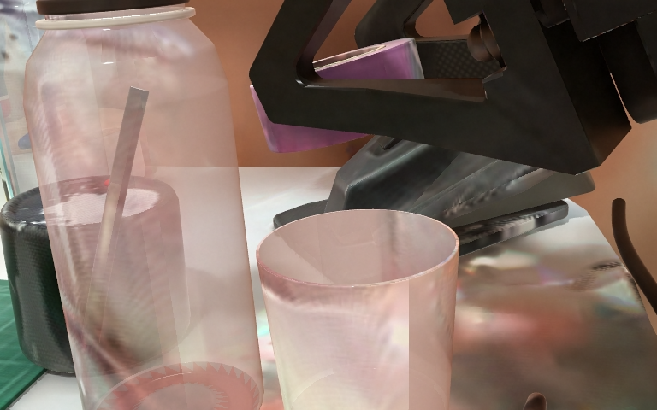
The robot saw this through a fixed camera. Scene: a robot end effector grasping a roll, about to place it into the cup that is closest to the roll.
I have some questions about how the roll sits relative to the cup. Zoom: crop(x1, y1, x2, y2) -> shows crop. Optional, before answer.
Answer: crop(170, 50, 490, 370)
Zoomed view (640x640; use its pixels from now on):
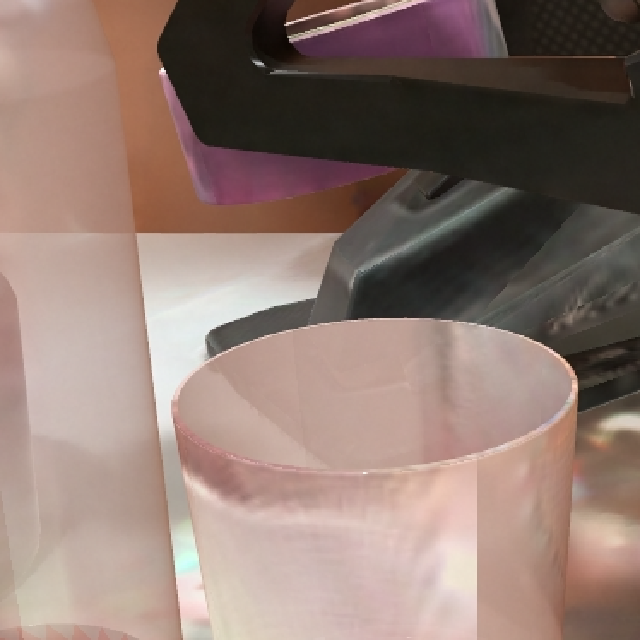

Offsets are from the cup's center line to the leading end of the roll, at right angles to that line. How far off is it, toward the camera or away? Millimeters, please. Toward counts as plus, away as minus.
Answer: +1 mm

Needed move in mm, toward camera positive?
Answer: -1 mm

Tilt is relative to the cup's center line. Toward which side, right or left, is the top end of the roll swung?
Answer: left

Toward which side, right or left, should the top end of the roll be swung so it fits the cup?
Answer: right

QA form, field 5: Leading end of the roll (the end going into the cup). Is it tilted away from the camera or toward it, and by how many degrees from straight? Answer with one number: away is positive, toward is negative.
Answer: -4°

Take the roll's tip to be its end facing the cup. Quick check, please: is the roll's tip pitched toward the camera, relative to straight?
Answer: Yes
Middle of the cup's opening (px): [373, 385]
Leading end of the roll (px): [358, 152]
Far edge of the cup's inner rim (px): [369, 320]
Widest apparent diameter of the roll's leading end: 335 px
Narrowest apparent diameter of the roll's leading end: 52 px
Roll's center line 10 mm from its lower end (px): [336, 76]
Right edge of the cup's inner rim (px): [571, 373]
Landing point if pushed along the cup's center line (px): [372, 388]
